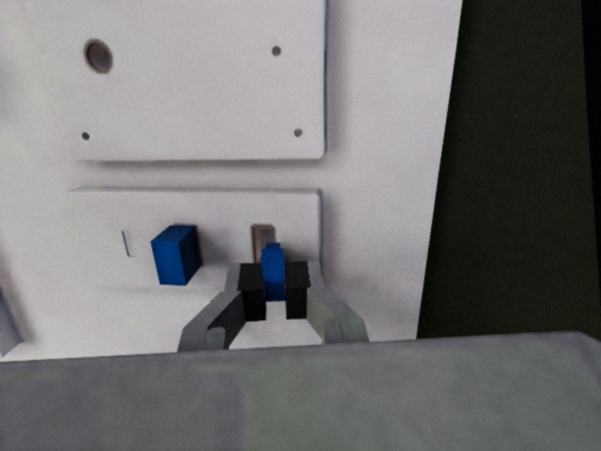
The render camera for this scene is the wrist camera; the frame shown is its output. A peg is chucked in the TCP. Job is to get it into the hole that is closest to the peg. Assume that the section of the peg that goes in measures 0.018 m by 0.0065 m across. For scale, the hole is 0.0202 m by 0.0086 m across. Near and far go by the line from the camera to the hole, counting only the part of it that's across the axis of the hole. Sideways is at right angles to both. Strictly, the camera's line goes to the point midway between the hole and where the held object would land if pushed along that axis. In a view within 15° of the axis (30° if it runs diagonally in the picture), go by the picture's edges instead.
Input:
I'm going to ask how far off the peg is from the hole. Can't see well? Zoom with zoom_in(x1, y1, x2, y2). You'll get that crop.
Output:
zoom_in(220, 220, 320, 320)
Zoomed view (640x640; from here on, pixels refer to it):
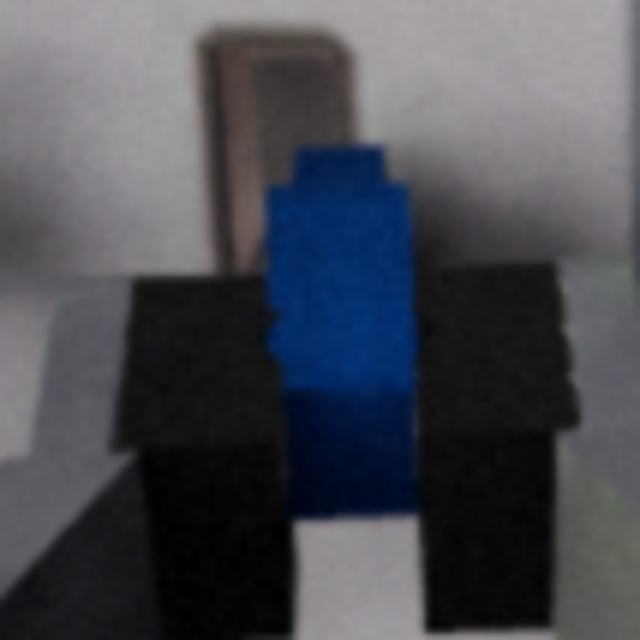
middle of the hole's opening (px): (280, 176)
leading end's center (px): (346, 257)
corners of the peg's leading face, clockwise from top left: (293, 147), (385, 142), (396, 362), (309, 367)
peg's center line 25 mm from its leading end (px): (346, 452)
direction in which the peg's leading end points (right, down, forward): [-0.07, -0.38, 0.92]
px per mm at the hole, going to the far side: 12.3
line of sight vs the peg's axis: 28°
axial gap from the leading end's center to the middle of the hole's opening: 0.2 cm
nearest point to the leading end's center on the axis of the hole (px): (274, 189)
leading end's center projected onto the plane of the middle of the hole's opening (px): (351, 243)
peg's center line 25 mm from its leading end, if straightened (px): (275, 452)
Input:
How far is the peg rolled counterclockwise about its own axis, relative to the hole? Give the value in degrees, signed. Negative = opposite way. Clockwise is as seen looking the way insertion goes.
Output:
0
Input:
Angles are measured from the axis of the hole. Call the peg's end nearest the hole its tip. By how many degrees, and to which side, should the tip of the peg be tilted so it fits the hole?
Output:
9° to the right
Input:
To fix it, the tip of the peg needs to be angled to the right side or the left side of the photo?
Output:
It needs to be angled to the right side.
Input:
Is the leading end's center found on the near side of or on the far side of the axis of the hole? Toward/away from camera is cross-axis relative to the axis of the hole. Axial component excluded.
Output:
far side
